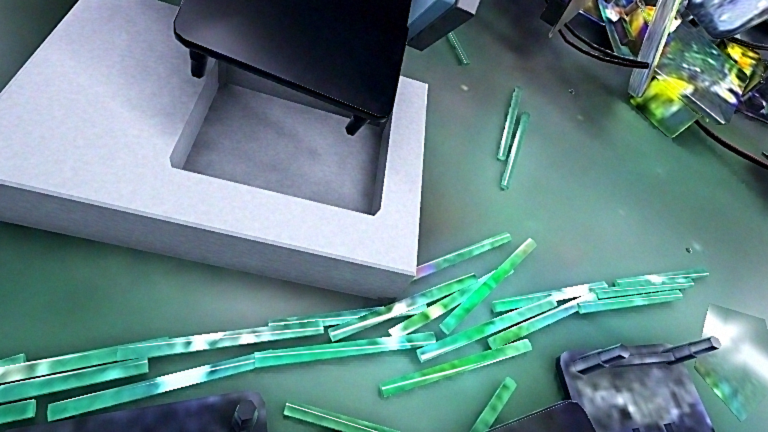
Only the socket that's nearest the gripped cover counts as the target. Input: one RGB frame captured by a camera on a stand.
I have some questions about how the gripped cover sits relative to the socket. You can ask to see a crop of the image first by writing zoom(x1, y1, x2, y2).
zoom(70, 0, 470, 400)
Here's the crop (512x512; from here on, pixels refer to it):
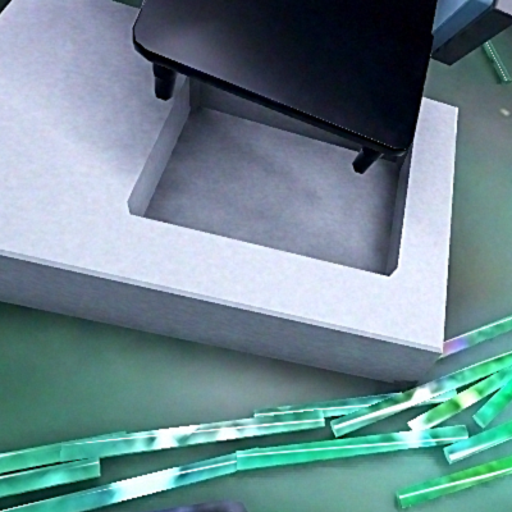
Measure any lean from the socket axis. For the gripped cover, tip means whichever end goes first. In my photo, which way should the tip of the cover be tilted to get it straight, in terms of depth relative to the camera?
Toward the camera
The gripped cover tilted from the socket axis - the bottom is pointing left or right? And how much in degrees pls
Left, 7°
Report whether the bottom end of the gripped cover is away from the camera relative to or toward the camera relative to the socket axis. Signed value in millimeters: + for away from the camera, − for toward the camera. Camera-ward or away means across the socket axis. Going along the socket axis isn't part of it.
+16.1
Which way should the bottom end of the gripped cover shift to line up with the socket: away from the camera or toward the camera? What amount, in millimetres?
Toward, 16.1 mm
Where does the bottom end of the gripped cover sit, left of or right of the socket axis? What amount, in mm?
Left, 3.2 mm
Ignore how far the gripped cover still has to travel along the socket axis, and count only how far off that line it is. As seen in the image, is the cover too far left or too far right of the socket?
Too far left
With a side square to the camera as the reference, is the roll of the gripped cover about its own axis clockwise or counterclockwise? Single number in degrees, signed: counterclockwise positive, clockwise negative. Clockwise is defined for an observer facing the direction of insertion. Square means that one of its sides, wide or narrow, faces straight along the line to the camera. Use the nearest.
+2
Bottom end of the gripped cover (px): (286, 69)
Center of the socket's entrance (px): (288, 165)
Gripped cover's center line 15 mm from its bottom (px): (306, 16)
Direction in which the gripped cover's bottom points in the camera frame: [-0.40, 0.27, 0.88]
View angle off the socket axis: 42°
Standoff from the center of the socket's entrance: 8.3 mm
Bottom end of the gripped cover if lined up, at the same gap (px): (294, 134)
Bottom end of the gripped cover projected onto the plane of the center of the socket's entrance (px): (281, 102)
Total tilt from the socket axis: 15°
